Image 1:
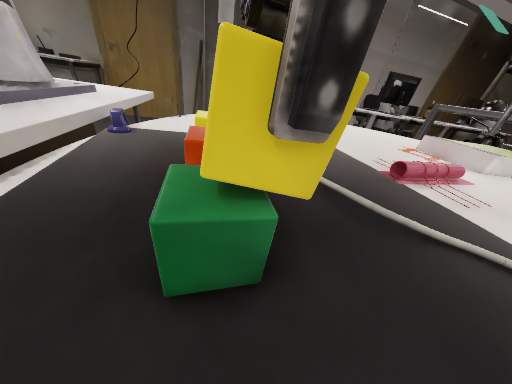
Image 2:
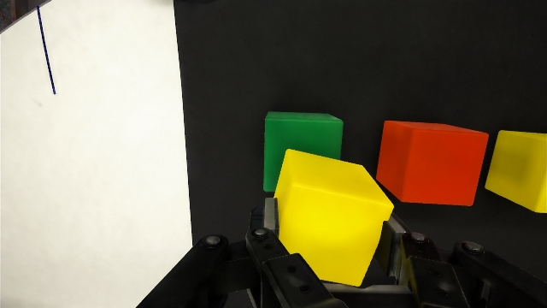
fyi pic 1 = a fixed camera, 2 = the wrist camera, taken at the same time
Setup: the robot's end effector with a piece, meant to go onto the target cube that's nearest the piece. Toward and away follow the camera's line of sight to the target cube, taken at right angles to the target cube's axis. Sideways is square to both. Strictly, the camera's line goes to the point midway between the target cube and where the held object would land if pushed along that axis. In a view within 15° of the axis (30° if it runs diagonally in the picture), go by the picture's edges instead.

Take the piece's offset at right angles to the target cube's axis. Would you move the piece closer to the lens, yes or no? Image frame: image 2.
Yes
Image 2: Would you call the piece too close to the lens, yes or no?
No
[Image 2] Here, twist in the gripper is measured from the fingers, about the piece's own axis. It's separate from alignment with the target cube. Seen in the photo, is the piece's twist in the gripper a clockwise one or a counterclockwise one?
It's a clockwise twist.
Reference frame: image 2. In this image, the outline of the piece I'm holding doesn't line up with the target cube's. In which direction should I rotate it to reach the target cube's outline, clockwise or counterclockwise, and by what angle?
Counterclockwise, 11.2°.
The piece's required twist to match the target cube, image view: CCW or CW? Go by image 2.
CCW
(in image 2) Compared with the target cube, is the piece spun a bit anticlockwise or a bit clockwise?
clockwise
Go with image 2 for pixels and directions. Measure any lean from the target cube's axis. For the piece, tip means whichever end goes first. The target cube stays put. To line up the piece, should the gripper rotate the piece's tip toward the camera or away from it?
Rotate the tip 6.3° away from the camera.
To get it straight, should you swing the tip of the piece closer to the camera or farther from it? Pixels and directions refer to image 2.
farther
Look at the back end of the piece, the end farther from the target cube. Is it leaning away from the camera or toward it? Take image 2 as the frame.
Away
